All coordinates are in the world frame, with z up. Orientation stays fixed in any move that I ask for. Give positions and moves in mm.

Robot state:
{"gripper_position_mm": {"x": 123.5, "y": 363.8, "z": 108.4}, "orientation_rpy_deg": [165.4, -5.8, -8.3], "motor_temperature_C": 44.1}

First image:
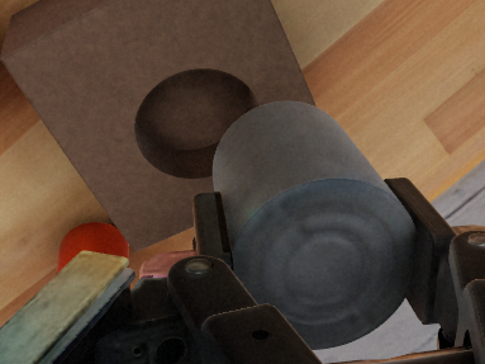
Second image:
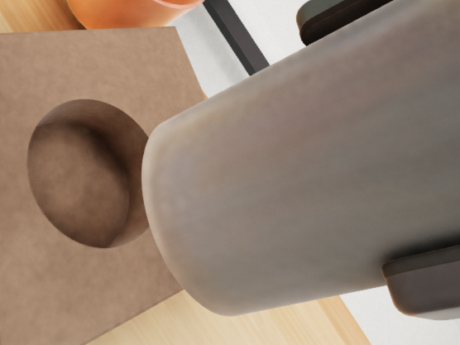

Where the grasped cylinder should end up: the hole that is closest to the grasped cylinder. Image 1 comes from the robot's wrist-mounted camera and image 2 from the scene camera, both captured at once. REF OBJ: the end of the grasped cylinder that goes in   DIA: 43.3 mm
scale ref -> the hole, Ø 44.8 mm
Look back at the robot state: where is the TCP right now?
{"x": 123.5, "y": 363.8, "z": 108.4}
